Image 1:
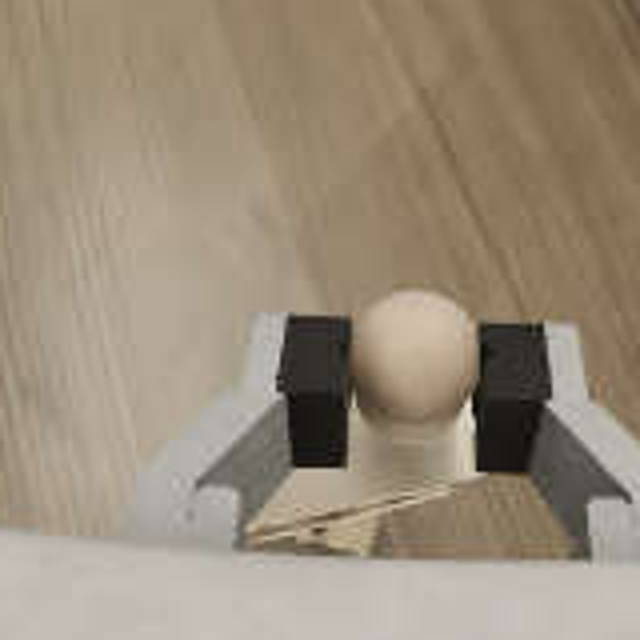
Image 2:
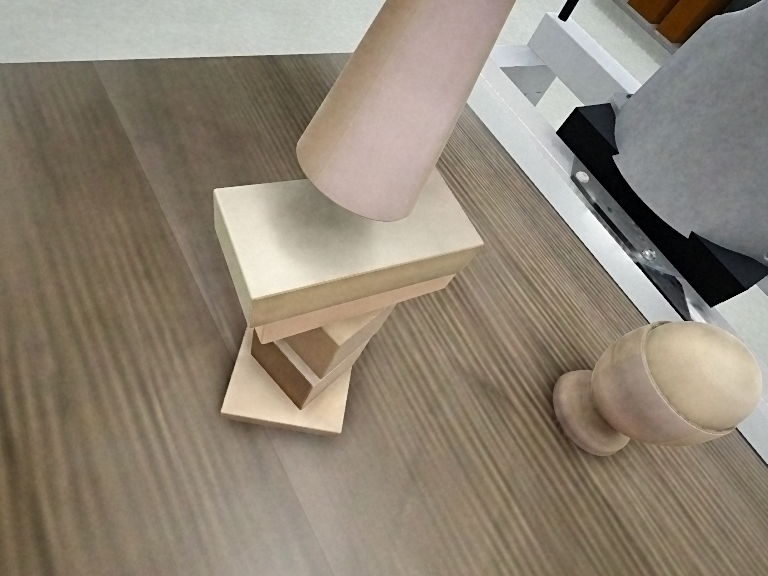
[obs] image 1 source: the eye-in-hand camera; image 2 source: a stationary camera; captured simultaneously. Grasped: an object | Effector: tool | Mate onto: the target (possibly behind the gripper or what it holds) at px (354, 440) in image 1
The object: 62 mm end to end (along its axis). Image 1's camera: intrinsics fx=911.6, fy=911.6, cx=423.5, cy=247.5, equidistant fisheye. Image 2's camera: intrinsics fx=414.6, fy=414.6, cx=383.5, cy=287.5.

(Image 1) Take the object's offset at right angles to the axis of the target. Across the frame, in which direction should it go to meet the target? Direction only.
left
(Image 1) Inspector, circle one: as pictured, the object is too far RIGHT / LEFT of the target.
Right
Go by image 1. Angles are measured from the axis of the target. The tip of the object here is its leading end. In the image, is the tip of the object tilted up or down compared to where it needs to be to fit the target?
up
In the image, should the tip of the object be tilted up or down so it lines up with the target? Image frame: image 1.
down
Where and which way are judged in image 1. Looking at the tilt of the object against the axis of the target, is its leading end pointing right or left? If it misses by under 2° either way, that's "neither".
Right
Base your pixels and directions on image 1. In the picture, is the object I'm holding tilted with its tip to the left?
No
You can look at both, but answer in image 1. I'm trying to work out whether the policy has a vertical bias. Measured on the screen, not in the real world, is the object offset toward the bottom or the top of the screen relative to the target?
Top
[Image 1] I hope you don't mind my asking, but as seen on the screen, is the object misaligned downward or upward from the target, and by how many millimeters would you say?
Upward, 8.2 mm
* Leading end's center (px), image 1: (409, 388)
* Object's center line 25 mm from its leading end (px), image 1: (419, 379)
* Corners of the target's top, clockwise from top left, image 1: (209, 403), (463, 354), (495, 471), (236, 530)
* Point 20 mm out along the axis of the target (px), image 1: (371, 425)
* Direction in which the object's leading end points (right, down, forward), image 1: [-0.09, 0.22, 0.97]
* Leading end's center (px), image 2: (356, 179)
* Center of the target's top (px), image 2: (361, 218)
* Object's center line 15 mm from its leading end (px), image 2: (390, 104)
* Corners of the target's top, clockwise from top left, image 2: (212, 187), (435, 163), (486, 243), (251, 299)
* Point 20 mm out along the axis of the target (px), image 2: (387, 154)
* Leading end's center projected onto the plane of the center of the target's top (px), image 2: (333, 244)
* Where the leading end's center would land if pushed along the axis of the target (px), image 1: (389, 406)
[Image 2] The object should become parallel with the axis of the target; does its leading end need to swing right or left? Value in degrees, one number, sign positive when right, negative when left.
4
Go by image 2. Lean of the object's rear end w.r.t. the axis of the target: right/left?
Right
